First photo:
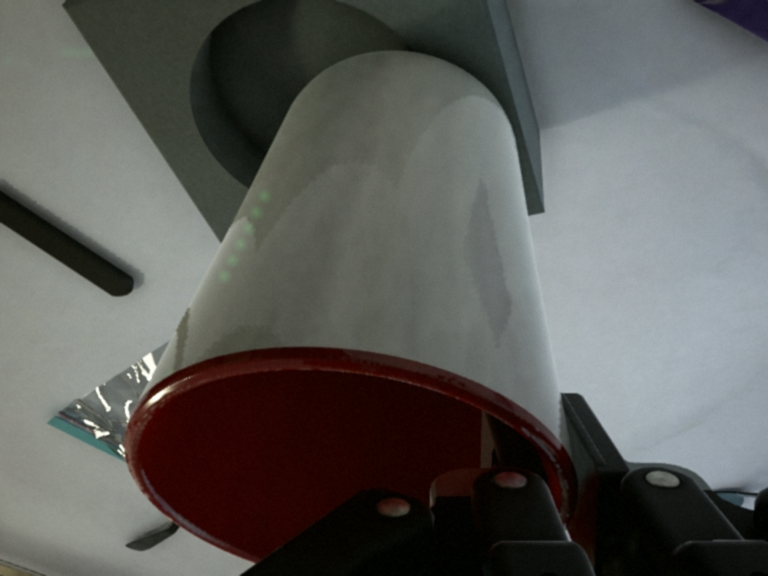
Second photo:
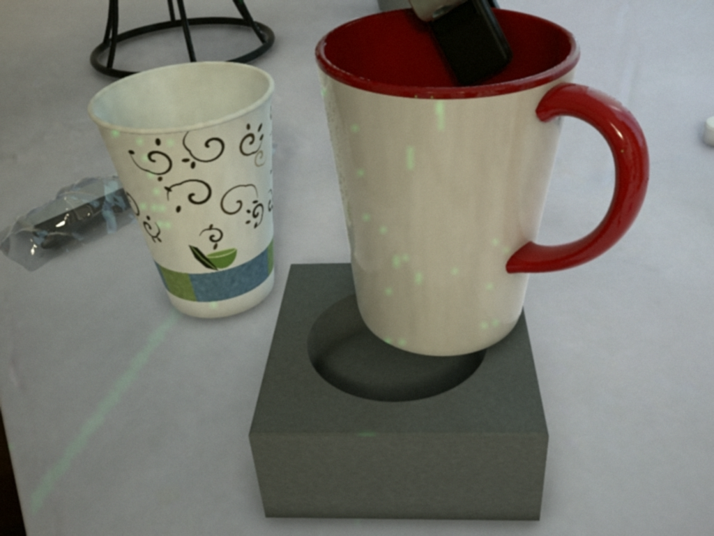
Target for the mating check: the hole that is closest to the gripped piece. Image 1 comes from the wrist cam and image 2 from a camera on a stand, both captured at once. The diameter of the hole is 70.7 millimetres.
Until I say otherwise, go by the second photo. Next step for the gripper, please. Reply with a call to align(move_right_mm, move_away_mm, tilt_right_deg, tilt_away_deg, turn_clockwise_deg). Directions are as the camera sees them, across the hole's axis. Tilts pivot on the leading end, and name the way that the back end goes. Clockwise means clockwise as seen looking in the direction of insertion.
align(-17.3, -19.6, -1, 1, 0)
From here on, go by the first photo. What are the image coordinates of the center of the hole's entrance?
(313, 117)
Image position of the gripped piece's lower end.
(398, 152)
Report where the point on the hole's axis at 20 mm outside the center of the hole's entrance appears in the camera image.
(300, 159)
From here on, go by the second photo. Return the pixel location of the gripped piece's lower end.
(438, 304)
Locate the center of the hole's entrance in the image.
(396, 338)
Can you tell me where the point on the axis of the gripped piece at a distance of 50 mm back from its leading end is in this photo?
(441, 198)
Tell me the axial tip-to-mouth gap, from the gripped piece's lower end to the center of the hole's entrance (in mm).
1 mm
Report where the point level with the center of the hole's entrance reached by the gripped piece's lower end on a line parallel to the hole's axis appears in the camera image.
(438, 306)
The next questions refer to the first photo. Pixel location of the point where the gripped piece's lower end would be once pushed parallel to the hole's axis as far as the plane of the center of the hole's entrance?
(399, 149)
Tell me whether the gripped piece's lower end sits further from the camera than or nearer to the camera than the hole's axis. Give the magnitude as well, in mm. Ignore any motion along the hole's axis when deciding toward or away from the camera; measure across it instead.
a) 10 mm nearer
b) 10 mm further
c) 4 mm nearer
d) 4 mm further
d
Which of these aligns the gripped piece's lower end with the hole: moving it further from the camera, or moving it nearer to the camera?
Nearer
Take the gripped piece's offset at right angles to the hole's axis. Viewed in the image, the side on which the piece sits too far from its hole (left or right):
Right
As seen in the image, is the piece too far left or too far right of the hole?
Too far right
